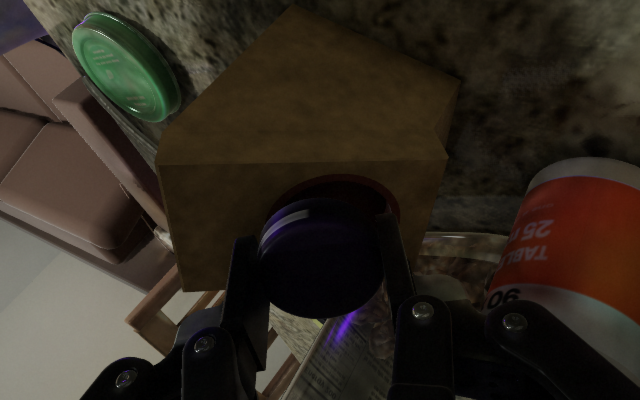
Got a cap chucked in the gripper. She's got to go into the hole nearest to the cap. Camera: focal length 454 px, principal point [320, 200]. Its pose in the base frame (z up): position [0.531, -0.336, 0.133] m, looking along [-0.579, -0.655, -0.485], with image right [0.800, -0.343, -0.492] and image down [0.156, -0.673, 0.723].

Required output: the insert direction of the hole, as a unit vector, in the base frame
[-0.63, 0.00, -0.78]
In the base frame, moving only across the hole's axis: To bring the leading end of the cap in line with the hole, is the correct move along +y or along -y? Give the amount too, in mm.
3.1 mm -y
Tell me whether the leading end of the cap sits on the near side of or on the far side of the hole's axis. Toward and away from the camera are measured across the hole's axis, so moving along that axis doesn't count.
near side
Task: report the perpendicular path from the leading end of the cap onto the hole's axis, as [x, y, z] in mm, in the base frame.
[4.1, -3.1, -3.3]
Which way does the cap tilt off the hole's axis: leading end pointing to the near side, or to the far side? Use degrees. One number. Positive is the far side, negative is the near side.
8
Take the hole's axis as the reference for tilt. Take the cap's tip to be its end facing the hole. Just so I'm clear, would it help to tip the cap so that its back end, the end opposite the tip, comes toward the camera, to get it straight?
No
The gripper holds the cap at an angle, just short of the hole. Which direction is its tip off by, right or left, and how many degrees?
Right, 4 degrees
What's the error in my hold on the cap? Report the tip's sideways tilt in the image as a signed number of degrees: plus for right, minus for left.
4°
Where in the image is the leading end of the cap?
[319, 246]
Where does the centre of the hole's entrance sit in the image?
[333, 227]
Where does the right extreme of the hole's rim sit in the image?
[392, 216]
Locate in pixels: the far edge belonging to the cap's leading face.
[326, 289]
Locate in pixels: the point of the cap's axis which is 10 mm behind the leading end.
[320, 266]
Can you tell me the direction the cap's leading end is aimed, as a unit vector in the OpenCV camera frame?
[-0.03, -0.56, 0.83]
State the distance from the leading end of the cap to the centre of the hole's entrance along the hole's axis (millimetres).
9.4
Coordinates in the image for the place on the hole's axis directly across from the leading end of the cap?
[337, 247]
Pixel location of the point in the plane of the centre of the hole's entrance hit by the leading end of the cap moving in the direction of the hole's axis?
[316, 226]
